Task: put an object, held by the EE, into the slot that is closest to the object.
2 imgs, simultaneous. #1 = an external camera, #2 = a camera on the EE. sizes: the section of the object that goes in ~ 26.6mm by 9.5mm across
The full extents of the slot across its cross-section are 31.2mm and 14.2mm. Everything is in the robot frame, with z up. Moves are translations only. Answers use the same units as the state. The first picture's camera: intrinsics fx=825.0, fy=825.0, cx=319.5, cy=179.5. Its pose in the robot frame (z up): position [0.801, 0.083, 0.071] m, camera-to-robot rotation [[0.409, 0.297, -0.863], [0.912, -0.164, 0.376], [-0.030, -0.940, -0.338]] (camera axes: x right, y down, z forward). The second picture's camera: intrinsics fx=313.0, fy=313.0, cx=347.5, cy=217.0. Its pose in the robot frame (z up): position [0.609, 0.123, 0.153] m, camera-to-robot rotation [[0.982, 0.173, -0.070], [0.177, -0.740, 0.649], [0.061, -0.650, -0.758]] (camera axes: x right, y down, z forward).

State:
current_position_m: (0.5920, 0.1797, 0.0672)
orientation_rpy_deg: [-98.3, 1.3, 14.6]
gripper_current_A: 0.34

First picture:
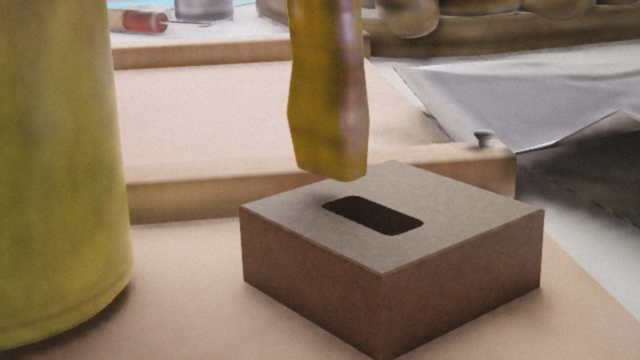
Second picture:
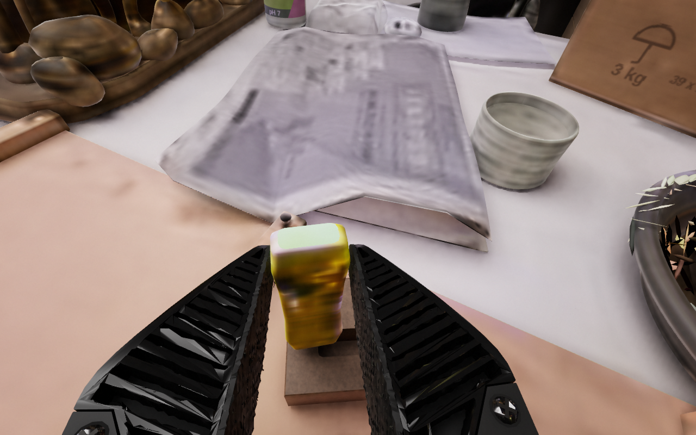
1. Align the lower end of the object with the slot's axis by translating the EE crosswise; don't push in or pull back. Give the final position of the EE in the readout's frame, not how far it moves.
(0.6086, 0.1842, 0.0672)
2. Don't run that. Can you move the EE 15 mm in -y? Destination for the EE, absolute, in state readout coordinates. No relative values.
(0.5920, 0.1647, 0.0672)
